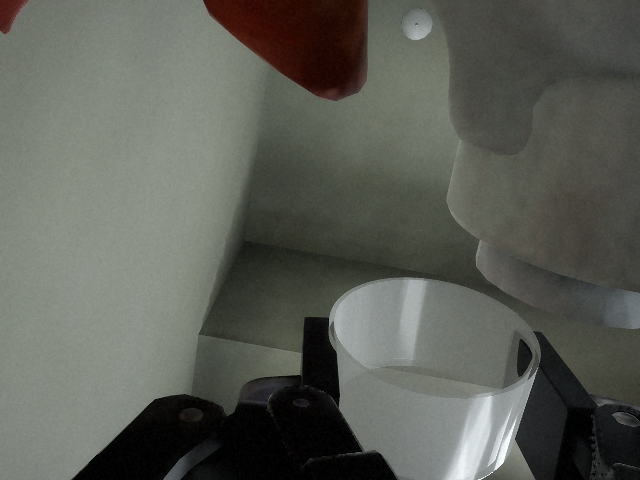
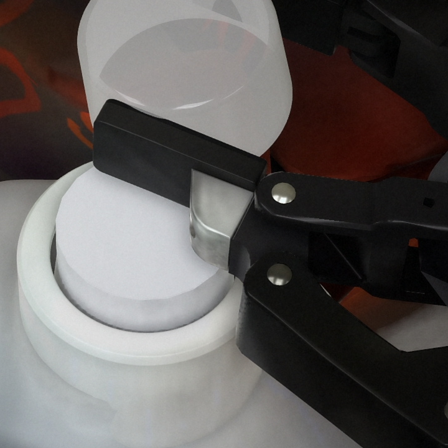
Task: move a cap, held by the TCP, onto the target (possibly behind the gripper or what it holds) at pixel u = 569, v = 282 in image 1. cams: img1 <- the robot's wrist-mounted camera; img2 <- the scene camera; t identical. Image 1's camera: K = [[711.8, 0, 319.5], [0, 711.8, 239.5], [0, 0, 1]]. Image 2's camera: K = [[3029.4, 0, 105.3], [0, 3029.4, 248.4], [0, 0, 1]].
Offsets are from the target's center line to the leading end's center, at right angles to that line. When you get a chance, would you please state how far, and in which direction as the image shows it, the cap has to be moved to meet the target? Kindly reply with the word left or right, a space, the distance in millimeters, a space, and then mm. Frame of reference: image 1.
right 24.6 mm

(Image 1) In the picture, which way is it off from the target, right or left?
left

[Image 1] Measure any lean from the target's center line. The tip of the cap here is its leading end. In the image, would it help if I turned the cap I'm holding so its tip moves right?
Yes

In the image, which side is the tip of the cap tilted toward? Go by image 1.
Left

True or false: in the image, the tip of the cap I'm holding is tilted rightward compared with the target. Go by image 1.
False

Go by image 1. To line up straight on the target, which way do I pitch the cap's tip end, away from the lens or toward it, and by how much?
Away from the lens, 7.2°
